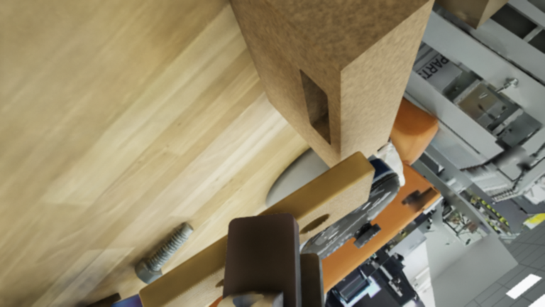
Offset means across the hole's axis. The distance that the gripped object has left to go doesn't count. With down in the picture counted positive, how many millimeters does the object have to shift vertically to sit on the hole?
-31 mm

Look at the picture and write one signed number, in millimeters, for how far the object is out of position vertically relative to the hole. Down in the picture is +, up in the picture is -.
+31 mm

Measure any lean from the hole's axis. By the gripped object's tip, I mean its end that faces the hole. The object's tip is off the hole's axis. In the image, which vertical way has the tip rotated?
Down
